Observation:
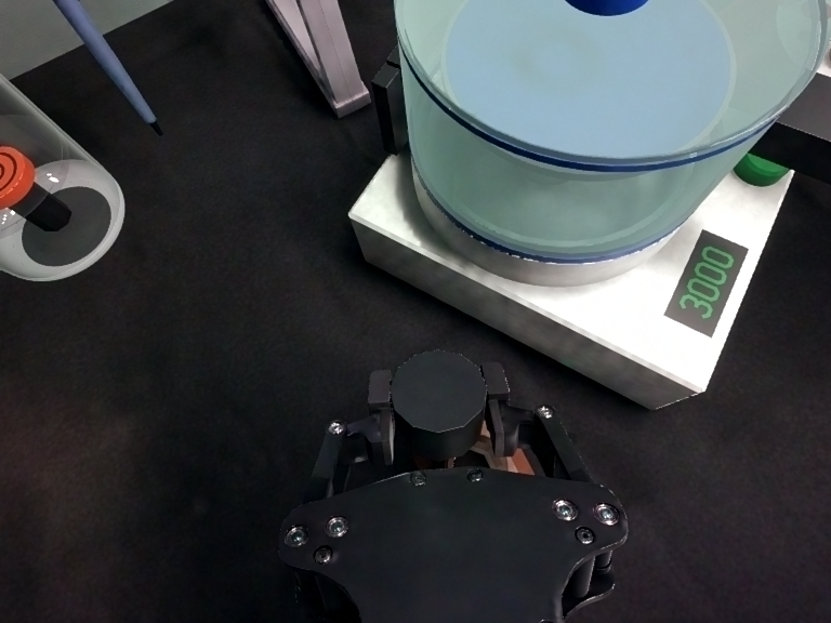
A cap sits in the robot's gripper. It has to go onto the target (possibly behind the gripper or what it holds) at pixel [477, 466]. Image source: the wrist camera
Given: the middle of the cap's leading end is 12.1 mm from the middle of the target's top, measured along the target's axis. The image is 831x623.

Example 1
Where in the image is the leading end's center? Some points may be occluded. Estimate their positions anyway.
(439, 419)
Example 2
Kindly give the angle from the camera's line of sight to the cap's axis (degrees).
30 degrees
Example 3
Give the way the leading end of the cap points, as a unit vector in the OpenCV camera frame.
[0.05, 0.67, 0.74]
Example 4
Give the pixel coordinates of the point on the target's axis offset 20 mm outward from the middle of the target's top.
(480, 464)
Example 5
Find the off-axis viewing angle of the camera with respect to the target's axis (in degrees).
4 degrees
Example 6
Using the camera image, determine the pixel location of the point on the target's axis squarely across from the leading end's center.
(479, 465)
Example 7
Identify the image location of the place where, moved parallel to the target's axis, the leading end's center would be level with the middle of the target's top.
(439, 423)
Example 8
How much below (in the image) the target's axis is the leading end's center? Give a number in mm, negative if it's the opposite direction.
-17.1
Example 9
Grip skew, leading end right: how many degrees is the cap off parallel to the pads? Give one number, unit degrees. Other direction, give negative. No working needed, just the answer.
0
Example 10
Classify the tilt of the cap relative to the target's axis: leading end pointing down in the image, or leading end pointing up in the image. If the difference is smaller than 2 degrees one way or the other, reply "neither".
down
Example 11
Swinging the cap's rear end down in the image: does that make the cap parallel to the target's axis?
yes
